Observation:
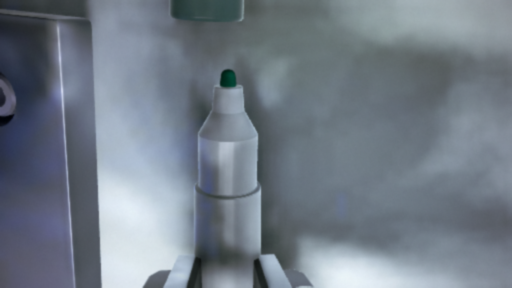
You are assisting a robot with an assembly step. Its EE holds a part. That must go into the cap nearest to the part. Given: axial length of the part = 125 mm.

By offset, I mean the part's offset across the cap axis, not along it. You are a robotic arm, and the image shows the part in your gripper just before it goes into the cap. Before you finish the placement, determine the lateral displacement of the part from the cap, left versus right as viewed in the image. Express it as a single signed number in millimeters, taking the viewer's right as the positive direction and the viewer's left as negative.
+5.5 mm
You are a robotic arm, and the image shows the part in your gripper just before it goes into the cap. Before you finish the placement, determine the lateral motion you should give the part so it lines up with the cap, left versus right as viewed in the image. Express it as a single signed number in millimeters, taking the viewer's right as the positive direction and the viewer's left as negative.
-5.5 mm
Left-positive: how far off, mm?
-5.5 mm
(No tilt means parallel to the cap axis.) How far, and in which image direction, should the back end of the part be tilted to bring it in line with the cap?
1.6° to the left
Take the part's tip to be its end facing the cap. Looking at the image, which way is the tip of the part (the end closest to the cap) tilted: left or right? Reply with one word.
left
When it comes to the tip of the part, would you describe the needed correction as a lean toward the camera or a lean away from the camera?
Toward
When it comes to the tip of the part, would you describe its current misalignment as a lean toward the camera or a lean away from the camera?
Away
